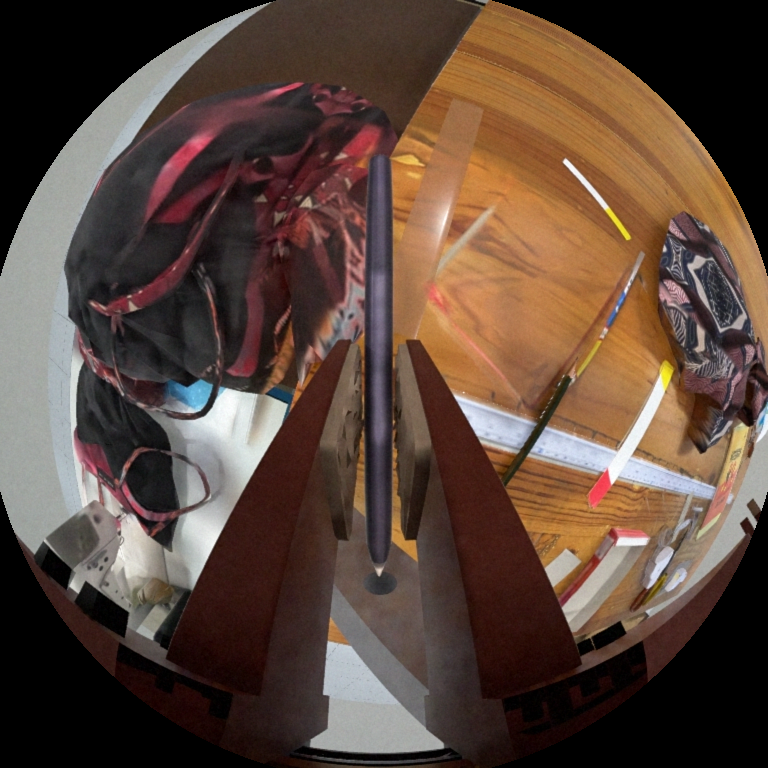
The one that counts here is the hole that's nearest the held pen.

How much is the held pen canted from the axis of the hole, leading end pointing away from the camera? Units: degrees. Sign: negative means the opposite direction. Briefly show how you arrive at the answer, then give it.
If it were straight, the held pen would be seen about 42° from end-on
It's seen about 42° from end-on
Its tail end leans 42 - 42 = 0°
Answer: 0
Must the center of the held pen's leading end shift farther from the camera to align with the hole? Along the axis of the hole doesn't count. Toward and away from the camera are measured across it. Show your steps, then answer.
Leading end at [379, 575], hole at [380, 582]
Gap along the axis ≈ 7.7 mm
Pushed straight in, it lands at [379, 588]
Its miss has a component of 5.5 px closer to the camera
Scale that way ≈ 1.95 px/mm
Offset = 5.5 / 1.95 = 2.8 mm
Answer: yes
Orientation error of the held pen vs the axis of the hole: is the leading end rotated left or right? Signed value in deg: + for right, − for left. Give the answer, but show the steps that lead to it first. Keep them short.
Leading end at [379, 575]
50 mm back along its center line: [378, 444]
If it were straight, that would be at [375, 445]
The difference has a component of 2.7 px right
At about 3.79 px/mm, that's 2.7 / 3.79 = 0.7 mm
Its tail end leans asin(0.7 / 50) = 1° that way, so its leading end points left
Answer: -1
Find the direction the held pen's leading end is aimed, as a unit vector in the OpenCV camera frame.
[0.00, 0.99, 0.13]
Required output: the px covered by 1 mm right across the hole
2.7
